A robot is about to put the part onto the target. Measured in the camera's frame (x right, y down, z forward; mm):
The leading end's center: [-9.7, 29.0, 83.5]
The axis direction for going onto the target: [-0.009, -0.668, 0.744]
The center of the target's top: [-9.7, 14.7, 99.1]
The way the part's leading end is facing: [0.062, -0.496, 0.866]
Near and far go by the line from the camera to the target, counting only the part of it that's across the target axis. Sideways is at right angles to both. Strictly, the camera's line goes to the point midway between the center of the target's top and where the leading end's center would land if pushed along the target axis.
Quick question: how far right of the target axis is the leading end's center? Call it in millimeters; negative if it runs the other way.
-0.1
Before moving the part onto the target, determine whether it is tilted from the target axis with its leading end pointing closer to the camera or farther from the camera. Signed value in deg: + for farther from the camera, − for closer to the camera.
12
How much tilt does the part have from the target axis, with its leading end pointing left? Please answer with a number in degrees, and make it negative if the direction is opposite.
-5
